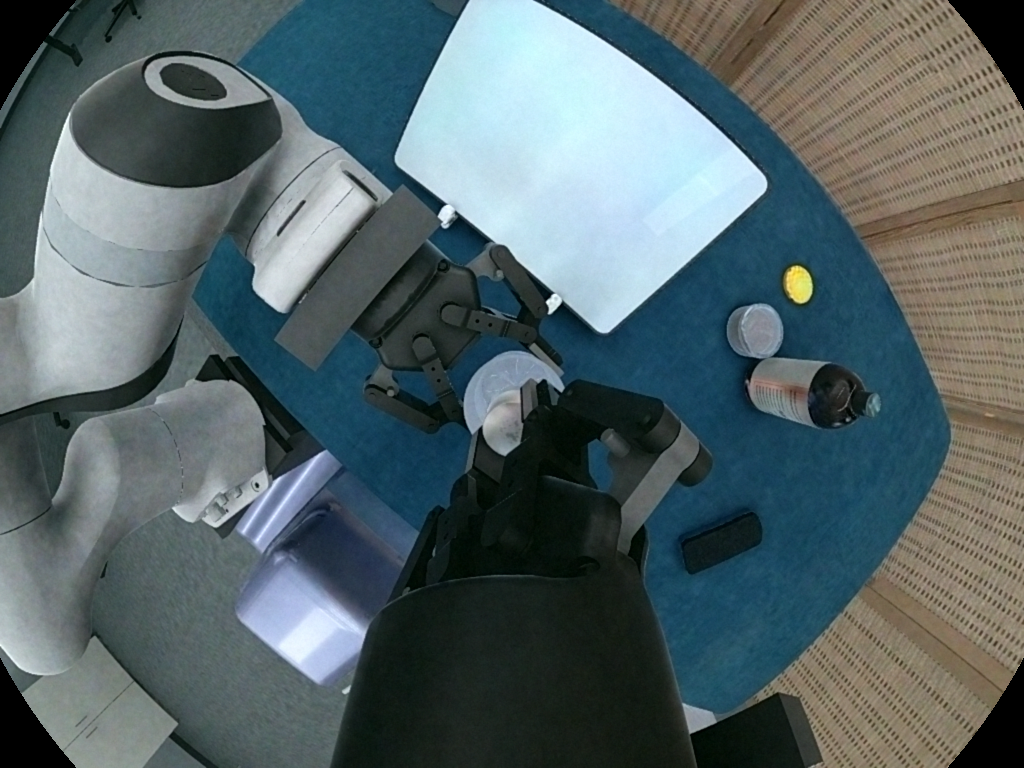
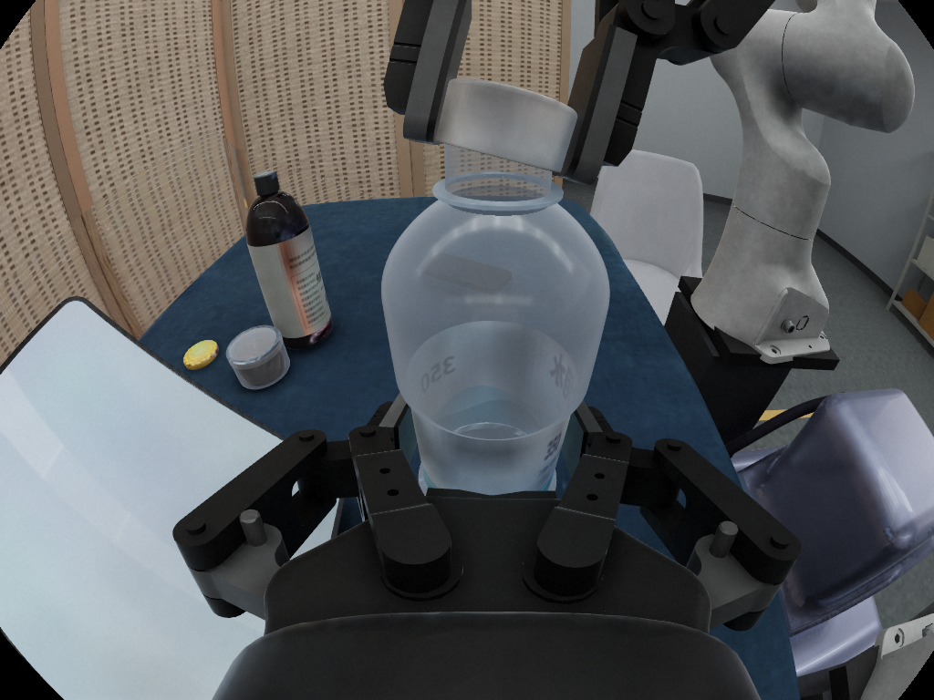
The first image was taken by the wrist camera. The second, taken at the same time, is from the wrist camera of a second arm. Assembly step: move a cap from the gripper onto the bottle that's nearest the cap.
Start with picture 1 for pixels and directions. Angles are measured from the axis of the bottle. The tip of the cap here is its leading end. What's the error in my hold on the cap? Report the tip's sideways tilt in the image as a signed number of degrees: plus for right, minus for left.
4°
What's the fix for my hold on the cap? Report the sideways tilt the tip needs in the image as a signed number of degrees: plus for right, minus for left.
-4°
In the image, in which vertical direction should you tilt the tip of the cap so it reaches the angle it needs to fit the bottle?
Down
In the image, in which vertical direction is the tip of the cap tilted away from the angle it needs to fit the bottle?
Up
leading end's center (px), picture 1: [516, 417]
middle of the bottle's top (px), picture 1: [515, 414]
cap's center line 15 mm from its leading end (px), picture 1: [513, 431]
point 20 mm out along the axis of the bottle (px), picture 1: [515, 422]
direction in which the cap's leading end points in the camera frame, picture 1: [0.08, -0.36, 0.93]
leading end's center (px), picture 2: [497, 154]
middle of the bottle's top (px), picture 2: [498, 185]
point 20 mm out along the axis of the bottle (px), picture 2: [499, 103]
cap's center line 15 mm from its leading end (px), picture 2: [514, 94]
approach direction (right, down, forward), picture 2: [0.01, 0.77, 0.64]
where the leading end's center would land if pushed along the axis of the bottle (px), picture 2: [497, 185]
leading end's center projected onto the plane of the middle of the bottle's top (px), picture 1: [516, 414]
